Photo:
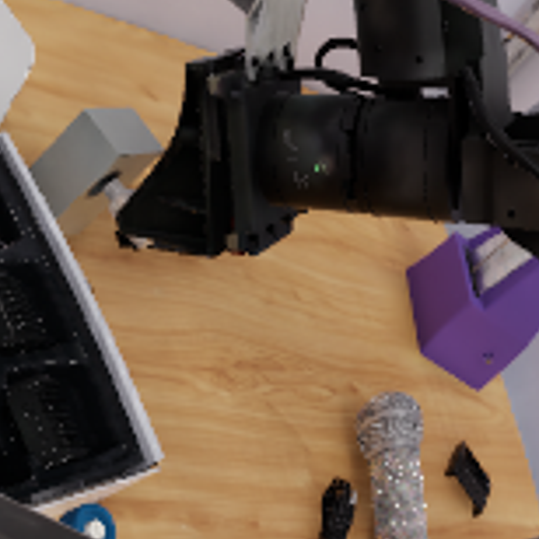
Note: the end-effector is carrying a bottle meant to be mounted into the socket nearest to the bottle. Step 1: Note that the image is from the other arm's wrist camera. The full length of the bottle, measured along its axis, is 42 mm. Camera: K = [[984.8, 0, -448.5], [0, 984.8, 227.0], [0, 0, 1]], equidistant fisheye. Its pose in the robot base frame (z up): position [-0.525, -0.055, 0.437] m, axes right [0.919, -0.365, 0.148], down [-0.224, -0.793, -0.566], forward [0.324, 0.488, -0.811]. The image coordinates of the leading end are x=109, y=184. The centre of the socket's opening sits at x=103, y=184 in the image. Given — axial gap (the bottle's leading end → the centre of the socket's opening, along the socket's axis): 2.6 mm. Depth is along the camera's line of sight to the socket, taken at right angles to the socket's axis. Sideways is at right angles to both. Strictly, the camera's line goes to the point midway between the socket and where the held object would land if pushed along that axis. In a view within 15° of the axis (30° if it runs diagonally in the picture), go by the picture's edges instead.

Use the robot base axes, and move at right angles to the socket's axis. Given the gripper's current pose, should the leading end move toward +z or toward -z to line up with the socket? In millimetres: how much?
Hard to tell from this view: somewhere between 7 mm -z and 4 mm +z. I'd look again from closer, or from another side.
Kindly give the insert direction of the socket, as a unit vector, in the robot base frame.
[0.00, 1.00, 0.00]
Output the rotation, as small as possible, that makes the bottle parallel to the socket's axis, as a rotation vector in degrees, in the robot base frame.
[2, 0, -3]
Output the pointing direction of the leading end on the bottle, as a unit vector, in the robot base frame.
[-0.05, 1.00, -0.03]
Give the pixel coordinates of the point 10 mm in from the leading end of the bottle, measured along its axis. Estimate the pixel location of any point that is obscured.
x=119, y=197
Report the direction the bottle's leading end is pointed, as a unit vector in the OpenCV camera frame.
[-0.41, -0.76, 0.50]
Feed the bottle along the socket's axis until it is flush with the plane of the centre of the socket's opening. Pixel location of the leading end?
x=107, y=181
